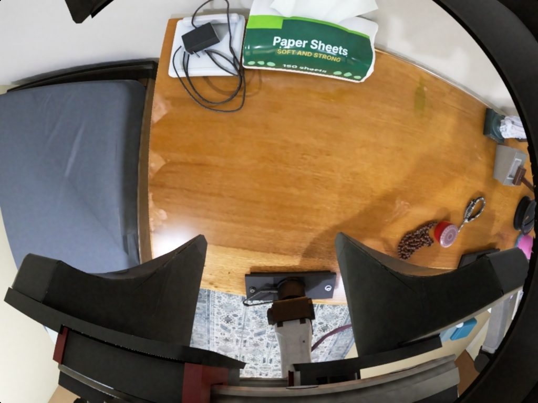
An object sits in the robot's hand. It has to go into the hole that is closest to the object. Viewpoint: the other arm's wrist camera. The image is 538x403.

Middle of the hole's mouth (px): (514, 169)
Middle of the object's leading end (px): (517, 175)
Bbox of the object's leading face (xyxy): [511, 166, 523, 183]
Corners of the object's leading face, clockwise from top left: (518, 166), (523, 167), (517, 183), (511, 183)
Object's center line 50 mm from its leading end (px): (528, 184)
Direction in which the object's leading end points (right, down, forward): [0.11, -0.58, 0.81]
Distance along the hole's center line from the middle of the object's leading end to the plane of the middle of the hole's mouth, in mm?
Can't tell exactly at this size: probably 0 to 29 mm. A closer look would settle it.
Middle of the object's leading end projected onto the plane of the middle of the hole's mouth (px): (517, 174)
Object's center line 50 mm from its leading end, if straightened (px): (528, 185)
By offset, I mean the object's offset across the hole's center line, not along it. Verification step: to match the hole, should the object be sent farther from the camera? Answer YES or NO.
NO
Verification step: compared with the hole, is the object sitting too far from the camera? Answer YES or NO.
YES
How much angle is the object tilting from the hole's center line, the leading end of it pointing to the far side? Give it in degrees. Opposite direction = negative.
+4
